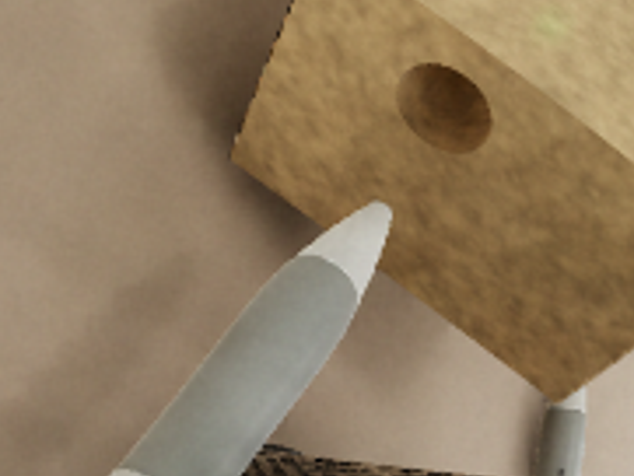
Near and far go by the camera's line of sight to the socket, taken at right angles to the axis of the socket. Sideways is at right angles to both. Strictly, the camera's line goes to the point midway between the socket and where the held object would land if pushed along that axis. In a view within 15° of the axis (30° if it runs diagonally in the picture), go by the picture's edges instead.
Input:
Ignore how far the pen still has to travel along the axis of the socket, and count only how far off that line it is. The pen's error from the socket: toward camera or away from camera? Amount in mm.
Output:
Away from camera, 7 mm.
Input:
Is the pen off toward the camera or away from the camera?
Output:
away from the camera
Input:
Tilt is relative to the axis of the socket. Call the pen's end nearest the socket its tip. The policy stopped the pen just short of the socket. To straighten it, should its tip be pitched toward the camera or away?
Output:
Its tip should be pitched toward the camera.
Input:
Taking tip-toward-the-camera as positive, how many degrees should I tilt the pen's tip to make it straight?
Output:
5 degrees
